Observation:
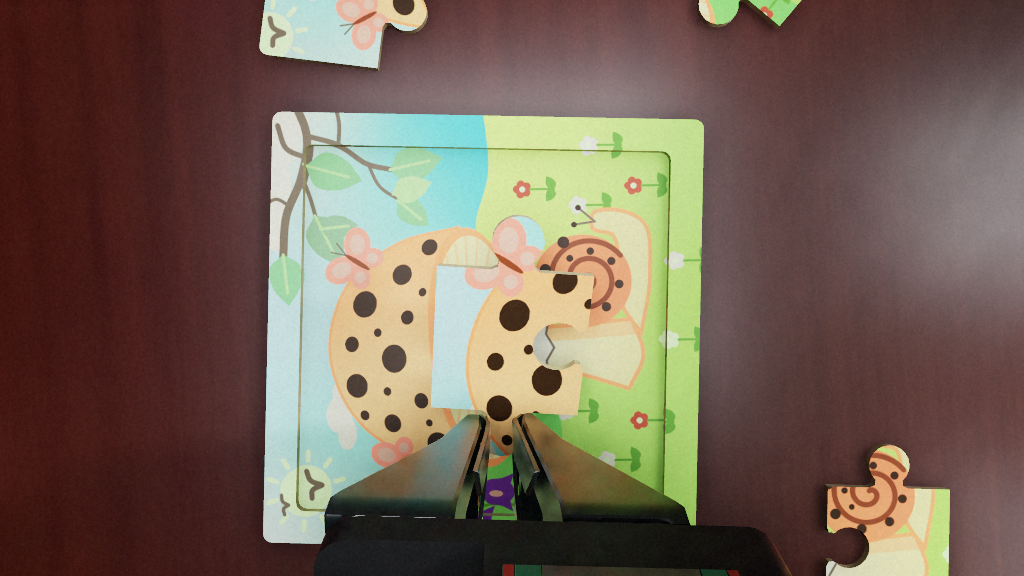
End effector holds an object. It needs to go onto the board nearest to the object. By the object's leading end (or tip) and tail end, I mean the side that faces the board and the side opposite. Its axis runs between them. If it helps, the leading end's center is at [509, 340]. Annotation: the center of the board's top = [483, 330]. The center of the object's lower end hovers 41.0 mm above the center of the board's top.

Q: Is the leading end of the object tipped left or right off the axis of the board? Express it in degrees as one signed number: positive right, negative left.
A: -2
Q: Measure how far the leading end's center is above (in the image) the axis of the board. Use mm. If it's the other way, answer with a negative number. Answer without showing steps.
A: 0
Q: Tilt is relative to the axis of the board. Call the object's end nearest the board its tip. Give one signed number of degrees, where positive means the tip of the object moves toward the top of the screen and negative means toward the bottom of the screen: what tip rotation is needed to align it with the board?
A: -18
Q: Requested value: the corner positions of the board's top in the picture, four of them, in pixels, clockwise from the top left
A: [305, 144], [670, 151], [662, 518], [297, 509]
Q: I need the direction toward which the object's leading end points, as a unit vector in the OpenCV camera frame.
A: [-0.03, -0.31, 0.95]
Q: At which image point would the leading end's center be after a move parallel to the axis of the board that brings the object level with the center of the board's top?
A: [511, 330]
